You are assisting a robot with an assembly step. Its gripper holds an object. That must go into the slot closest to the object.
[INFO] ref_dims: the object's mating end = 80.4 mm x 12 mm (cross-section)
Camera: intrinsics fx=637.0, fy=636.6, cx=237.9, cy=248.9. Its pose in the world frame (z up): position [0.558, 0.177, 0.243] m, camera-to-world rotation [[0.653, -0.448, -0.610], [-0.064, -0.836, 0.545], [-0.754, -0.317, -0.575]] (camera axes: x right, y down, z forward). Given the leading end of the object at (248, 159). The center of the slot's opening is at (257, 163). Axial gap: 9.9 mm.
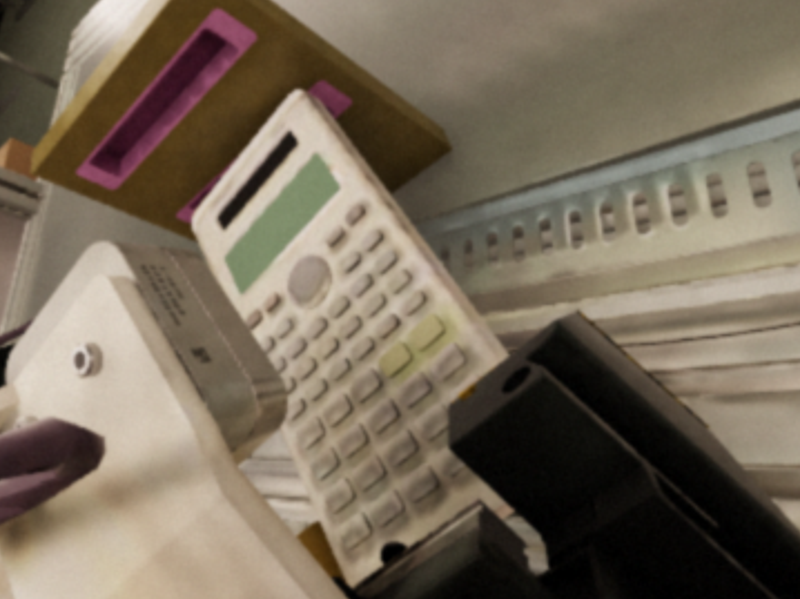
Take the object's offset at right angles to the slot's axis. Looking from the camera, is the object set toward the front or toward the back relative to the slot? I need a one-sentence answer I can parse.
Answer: It is set toward the front.

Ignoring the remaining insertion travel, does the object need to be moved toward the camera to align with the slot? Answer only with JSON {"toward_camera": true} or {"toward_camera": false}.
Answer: {"toward_camera": false}

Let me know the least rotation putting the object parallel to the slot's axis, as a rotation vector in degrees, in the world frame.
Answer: [-5, 0, -13]

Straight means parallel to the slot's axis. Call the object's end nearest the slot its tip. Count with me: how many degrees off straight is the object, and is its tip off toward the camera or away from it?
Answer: 4 degrees, away from the camera.

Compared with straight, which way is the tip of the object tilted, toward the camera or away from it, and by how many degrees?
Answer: Away from the camera, 4°

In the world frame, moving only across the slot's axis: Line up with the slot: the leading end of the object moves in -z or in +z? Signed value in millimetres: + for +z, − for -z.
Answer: -12.8

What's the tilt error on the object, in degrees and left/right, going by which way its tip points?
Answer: 13° left

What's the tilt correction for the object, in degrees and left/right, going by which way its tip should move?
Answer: 13° right

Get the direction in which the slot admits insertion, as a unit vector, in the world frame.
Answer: [-0.09, 1.00, 0.00]

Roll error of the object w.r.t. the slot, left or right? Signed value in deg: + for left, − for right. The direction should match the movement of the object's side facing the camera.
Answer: 0

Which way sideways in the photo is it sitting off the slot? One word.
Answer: left

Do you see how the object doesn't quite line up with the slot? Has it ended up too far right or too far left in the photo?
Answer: It's ended up too far left.

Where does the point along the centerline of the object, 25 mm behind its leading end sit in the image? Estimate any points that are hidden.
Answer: (268, 194)

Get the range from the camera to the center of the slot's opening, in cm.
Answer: 30.3 cm

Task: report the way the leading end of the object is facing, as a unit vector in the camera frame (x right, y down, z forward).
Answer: [-0.33, -0.68, 0.65]

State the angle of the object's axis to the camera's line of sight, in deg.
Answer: 43

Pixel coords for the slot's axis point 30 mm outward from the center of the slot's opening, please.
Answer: (266, 211)

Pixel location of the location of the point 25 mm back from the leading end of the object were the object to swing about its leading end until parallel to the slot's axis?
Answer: (256, 201)
